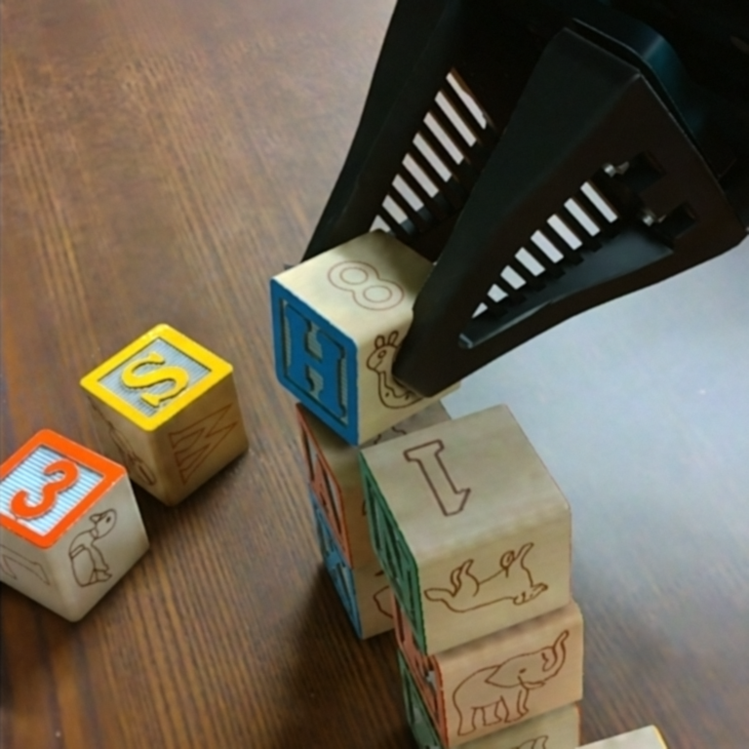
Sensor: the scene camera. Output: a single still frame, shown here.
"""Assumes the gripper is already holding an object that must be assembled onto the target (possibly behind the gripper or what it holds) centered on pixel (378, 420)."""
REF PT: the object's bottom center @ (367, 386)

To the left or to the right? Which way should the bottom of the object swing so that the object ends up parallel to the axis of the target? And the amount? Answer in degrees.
right, 5°
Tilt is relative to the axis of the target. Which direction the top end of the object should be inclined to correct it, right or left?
It should be inclined to the left.
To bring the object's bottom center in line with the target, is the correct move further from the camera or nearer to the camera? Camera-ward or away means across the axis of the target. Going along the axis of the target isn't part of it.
nearer
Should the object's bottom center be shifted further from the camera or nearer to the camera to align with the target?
nearer
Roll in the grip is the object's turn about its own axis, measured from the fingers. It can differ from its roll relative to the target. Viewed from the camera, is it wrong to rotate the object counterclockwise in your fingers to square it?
Yes
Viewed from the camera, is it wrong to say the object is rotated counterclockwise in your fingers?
No
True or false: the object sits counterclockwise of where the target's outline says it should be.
True.
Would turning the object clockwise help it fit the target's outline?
Yes.
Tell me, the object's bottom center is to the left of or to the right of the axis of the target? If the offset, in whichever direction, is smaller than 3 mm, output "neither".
neither
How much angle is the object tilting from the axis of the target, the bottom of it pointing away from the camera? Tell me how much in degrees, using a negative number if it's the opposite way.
-3
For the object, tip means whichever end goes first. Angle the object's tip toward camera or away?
away
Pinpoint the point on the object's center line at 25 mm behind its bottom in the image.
(367, 297)
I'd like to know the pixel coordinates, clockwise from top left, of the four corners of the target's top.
(292, 400), (415, 358), (467, 441), (337, 487)
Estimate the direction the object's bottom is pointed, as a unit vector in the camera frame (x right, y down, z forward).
[0.00, 0.76, 0.65]
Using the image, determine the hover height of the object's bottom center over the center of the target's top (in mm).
3 mm
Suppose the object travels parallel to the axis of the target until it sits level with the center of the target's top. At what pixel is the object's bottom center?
(369, 395)
